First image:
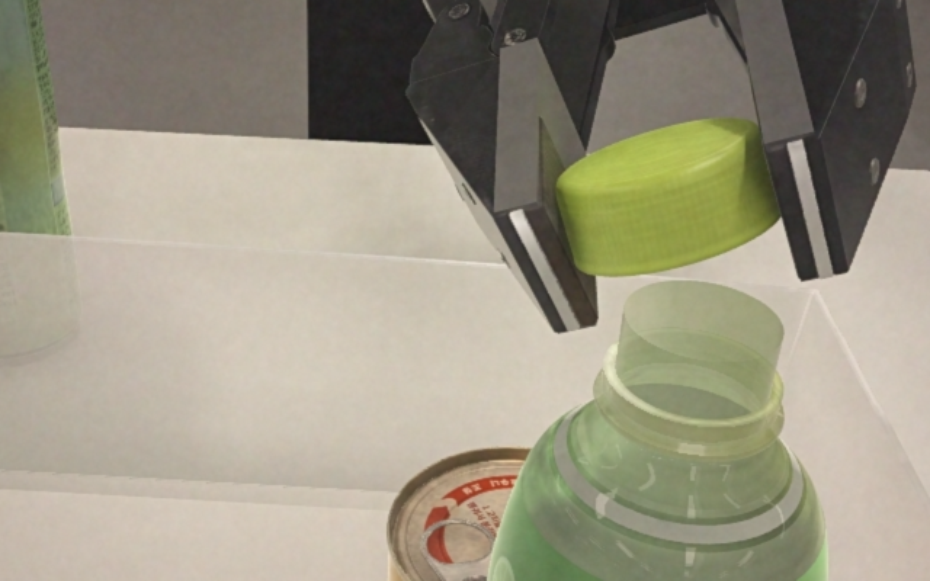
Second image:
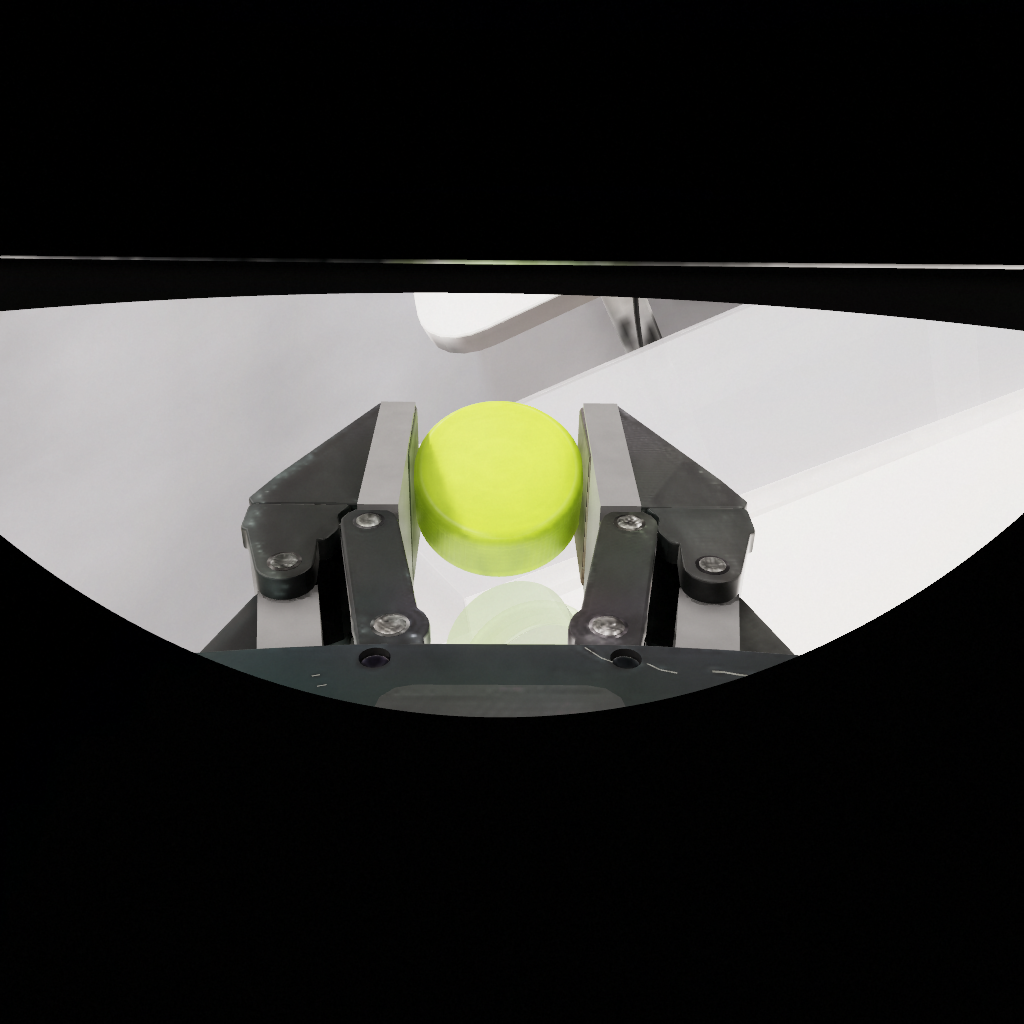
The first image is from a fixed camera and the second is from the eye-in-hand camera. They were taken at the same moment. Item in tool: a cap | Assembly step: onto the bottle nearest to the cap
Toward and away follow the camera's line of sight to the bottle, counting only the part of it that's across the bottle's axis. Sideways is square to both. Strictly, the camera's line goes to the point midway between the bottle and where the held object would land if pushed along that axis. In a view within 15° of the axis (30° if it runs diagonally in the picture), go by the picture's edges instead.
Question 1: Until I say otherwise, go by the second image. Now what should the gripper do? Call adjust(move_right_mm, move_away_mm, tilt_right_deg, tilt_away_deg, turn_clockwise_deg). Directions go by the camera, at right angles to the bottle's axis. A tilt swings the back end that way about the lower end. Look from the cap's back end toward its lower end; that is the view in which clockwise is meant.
adjust(-13.4, -9.4, -16, 18, 0)

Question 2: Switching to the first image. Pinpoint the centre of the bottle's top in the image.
(702, 318)

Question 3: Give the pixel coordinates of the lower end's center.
(676, 232)

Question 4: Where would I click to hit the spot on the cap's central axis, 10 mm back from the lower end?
(658, 166)

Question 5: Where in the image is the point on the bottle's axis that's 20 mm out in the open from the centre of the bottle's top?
(724, 205)

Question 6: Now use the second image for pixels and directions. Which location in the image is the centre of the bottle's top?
(507, 638)

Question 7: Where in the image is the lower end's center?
(498, 503)

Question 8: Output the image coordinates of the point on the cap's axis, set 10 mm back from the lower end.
(498, 472)

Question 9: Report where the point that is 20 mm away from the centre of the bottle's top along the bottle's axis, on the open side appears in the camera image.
(463, 583)

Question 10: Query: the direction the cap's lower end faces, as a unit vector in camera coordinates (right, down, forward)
[-0.02, 0.52, 0.86]

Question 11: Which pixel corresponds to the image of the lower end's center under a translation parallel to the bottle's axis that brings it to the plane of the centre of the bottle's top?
(540, 566)

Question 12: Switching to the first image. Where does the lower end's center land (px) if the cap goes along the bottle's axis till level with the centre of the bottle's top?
(655, 360)
